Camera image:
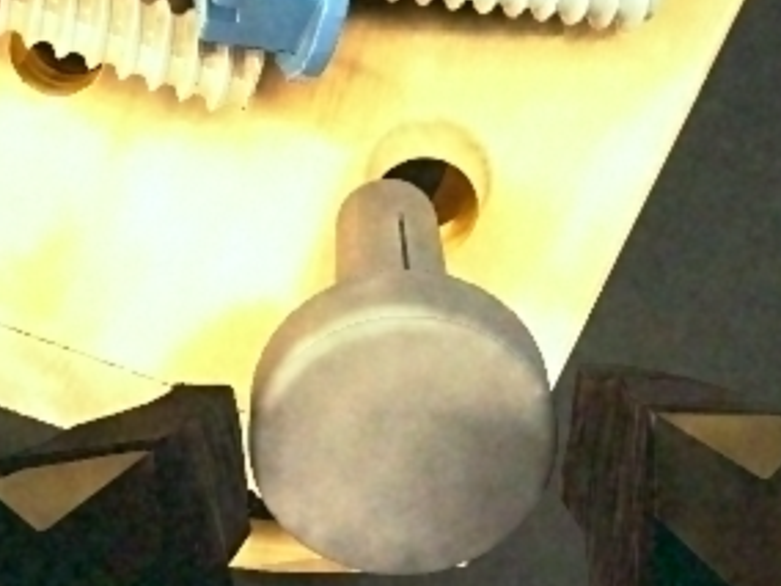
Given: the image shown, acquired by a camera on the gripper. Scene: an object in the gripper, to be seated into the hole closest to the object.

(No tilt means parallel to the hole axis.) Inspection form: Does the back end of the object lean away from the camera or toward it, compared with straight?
The back end leans 5° away from the camera.
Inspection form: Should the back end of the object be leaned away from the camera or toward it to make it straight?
The back end should be leaned 5° toward the camera.
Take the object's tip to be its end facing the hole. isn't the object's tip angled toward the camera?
yes
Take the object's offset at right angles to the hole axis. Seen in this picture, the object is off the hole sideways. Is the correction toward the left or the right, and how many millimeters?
Toward the right, 5.4 mm
